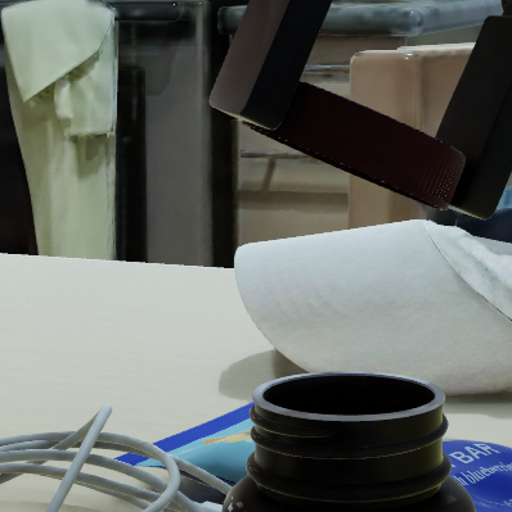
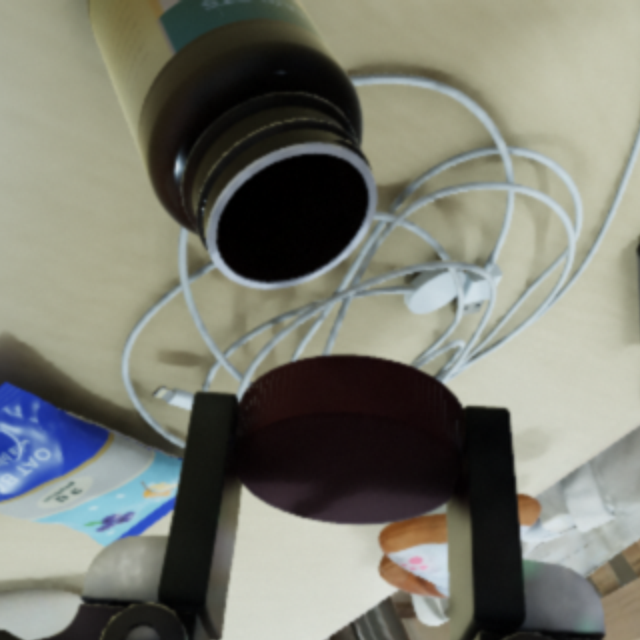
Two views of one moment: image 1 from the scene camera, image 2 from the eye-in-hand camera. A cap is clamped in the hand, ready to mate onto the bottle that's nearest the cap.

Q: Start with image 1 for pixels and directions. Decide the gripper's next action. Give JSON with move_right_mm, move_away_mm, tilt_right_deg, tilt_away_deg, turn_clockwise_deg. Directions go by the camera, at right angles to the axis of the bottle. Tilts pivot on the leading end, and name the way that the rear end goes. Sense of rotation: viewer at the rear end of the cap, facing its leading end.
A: {"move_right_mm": 1.0, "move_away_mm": -12.3, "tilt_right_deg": -23, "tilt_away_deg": -9, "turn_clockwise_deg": 0}
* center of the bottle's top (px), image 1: (348, 393)
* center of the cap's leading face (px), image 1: (343, 167)
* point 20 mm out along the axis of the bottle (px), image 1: (348, 285)
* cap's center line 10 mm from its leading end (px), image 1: (365, 117)
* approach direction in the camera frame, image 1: [0.01, 0.98, 0.19]
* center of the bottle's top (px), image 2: (294, 223)
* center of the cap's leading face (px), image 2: (350, 424)
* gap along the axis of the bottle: 39.9 mm
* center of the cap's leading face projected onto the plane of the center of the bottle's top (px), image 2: (278, 271)
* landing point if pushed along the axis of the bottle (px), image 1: (343, 377)
